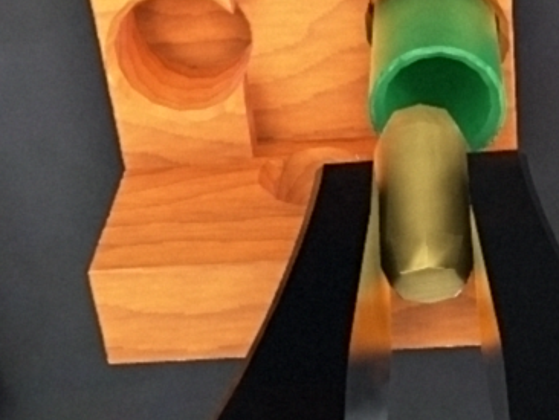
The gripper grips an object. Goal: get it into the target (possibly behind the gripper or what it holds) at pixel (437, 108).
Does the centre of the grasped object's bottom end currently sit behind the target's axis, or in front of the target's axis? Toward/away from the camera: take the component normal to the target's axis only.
in front
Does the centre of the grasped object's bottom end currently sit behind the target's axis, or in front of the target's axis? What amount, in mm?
in front, 2 mm
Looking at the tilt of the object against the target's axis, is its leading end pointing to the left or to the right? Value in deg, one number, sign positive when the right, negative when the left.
-1
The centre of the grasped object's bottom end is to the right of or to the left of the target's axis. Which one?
left
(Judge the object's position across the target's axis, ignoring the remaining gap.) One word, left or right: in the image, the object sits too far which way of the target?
left
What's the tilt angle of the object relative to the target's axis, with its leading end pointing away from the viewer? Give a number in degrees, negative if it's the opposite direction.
-24
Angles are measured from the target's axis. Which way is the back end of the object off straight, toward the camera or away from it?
Away from the camera, by 24°.
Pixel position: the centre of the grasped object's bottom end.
[420, 123]
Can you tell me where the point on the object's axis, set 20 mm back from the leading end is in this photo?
[427, 263]
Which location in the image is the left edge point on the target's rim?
[378, 110]
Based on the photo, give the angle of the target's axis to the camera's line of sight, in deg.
30°
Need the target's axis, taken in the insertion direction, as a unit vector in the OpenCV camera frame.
[0.02, -0.47, 0.88]
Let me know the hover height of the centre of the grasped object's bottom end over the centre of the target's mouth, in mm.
6 mm
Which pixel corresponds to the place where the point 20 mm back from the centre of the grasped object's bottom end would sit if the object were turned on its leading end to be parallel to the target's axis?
[421, 213]
